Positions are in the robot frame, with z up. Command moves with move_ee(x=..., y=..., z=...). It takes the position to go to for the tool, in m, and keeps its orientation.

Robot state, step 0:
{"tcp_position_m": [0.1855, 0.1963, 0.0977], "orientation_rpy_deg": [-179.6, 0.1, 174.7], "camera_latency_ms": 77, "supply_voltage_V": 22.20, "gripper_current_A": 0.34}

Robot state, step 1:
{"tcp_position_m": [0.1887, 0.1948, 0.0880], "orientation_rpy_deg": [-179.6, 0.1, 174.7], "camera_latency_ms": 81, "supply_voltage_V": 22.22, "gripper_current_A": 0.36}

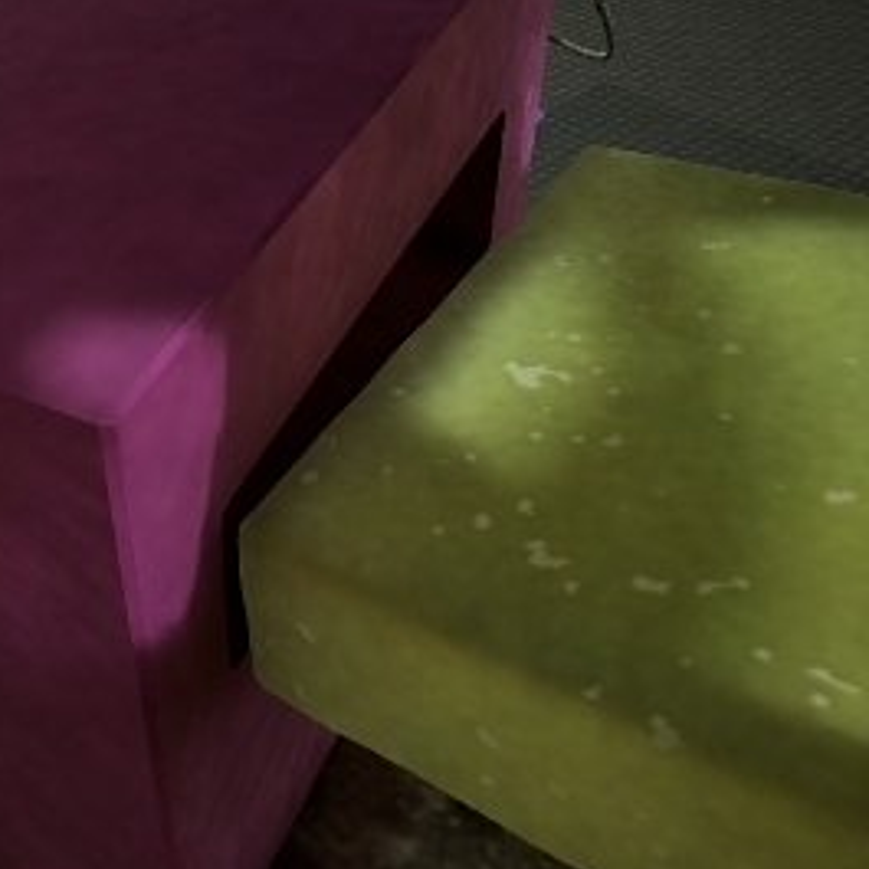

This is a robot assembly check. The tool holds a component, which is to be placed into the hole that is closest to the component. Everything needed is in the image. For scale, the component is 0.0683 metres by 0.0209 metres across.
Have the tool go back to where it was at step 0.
move_ee(x=0.1855, y=0.1963, z=0.0977)
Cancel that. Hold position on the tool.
move_ee(x=0.1887, y=0.1948, z=0.0880)
